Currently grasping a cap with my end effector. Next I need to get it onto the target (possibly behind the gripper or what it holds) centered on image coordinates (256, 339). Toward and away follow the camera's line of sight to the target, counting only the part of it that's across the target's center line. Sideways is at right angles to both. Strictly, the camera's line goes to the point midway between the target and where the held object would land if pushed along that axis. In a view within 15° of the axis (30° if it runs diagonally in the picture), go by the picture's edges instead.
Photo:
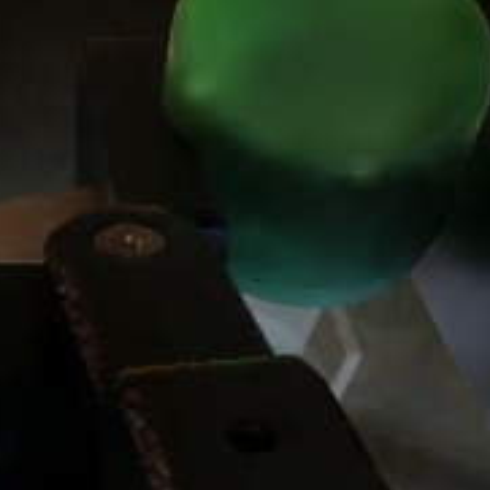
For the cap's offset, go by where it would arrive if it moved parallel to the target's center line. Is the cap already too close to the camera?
No

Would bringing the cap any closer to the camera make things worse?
No

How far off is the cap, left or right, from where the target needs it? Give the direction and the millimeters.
1.9 mm left

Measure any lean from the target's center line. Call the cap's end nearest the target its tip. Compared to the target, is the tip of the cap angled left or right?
Right.

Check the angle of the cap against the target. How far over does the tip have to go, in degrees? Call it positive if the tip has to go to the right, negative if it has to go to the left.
-3.3°
